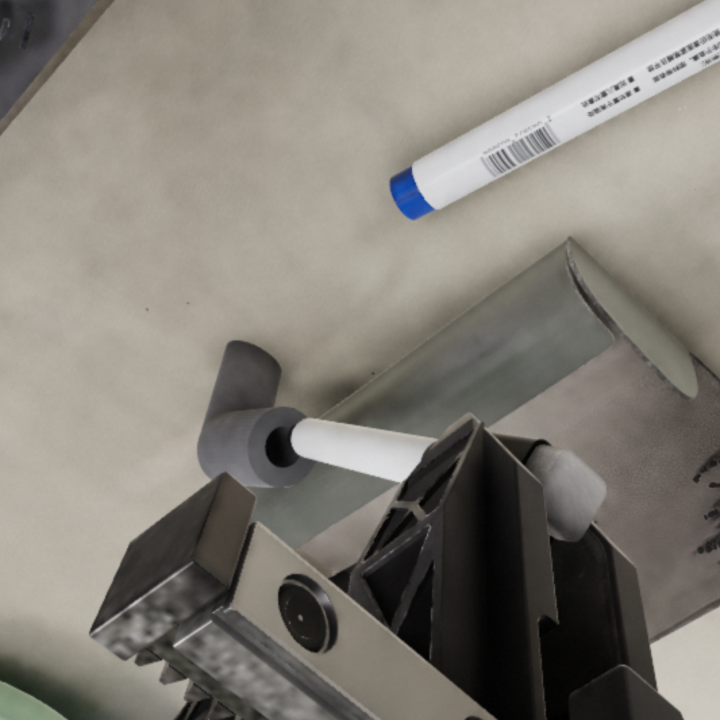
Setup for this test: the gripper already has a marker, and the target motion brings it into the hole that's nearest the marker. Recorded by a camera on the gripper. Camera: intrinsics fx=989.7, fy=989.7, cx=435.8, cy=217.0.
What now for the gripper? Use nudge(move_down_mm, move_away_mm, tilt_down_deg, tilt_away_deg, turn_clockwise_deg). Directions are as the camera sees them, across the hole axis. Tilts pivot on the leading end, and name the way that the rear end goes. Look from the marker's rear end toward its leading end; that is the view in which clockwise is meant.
nudge(2.4, -3.3, -5, 6, 0)
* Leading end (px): [301, 436]
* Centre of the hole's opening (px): [283, 446]
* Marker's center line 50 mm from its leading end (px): [390, 455]
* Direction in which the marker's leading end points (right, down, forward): [-0.48, 0.12, 0.87]
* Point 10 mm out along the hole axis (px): [302, 446]
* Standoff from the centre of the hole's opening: 3 mm
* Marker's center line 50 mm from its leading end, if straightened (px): [412, 431]
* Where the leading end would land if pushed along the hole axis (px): [295, 436]
